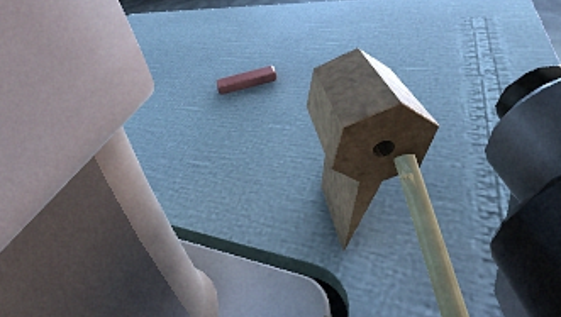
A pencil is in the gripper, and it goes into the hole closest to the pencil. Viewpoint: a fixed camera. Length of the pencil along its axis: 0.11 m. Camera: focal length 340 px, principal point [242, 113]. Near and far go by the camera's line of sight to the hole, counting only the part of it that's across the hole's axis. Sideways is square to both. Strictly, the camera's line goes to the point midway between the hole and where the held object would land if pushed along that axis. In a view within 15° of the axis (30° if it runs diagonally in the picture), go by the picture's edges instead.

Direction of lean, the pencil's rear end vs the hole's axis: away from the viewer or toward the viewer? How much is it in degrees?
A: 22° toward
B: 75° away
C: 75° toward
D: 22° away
D
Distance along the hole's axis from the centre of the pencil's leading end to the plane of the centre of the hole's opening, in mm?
8 mm
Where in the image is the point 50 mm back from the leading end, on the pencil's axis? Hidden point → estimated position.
[453, 311]
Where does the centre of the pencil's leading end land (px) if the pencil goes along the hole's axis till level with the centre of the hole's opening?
[395, 143]
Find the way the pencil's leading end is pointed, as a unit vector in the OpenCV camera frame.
[-0.08, -0.88, 0.46]
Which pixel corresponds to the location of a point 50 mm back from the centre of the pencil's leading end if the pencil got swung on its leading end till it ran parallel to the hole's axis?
[493, 292]
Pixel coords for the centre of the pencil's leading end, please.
[404, 157]
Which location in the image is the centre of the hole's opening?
[383, 148]
